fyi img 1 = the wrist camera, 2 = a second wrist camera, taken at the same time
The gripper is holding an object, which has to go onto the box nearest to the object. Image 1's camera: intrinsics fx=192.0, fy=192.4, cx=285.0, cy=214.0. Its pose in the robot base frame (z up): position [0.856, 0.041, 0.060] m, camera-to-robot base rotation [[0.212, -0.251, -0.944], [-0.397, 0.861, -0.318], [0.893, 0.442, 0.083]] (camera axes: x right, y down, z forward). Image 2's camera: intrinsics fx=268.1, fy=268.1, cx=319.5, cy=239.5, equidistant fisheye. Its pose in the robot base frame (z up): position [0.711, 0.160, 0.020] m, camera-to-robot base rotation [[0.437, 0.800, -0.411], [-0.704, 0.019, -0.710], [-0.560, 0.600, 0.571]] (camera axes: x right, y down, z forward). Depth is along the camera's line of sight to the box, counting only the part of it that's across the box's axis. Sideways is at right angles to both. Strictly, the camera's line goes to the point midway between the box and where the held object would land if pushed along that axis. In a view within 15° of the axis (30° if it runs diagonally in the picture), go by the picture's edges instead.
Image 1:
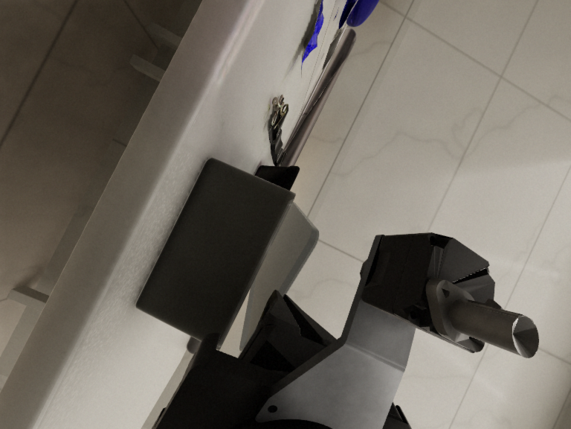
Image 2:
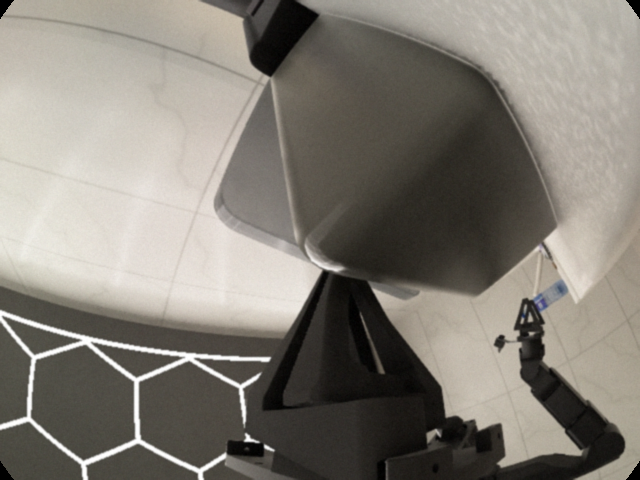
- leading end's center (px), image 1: [272, 253]
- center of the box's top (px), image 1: [262, 247]
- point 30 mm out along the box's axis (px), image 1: [283, 257]
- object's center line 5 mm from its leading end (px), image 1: [275, 254]
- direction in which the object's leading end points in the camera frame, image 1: [-0.87, -0.47, -0.16]
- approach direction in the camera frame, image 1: [-0.89, -0.44, -0.08]
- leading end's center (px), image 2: [333, 158]
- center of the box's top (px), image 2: [365, 164]
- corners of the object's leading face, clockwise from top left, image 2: [271, 74], [374, 144], [423, 300], [211, 208]
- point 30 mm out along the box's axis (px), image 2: [339, 194]
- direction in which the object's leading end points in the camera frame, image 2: [0.60, -0.53, -0.60]
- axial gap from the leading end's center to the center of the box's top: 17.9 mm
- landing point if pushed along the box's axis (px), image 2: [347, 141]
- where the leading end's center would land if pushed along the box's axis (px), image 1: [261, 247]
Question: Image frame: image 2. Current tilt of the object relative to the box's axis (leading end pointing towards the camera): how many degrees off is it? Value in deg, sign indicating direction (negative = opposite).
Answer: 3
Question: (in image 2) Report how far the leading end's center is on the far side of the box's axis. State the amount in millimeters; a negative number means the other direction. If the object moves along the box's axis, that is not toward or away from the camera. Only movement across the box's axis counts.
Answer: 19.1
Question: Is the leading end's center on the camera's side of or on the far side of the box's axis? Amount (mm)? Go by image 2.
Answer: 19.1 mm to the far side
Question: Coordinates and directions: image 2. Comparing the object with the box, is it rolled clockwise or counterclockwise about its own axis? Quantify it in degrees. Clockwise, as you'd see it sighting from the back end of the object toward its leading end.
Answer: 9° counterclockwise
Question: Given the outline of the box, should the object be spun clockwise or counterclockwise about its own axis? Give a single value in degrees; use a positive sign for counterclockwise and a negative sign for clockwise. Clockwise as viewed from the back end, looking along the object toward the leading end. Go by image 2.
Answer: -9
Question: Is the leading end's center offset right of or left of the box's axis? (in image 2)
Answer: left
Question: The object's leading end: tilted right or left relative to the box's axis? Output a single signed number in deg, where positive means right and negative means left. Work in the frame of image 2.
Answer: 4
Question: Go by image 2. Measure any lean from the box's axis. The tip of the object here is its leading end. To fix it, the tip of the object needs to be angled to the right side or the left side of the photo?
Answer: It needs to be angled to the left side.
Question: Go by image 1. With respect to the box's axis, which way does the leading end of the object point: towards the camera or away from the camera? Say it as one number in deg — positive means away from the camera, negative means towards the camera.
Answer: -5
